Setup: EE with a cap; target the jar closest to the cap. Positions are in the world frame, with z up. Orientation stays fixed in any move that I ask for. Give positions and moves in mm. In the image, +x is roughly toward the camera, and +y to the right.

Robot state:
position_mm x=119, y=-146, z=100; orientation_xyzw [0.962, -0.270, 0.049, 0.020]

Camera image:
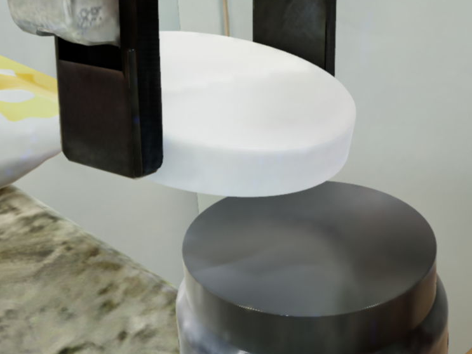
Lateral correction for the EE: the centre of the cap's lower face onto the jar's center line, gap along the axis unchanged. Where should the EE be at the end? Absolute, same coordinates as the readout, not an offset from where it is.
x=133, y=-124, z=100

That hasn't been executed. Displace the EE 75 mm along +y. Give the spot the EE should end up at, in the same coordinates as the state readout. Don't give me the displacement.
x=119, y=-71, z=100
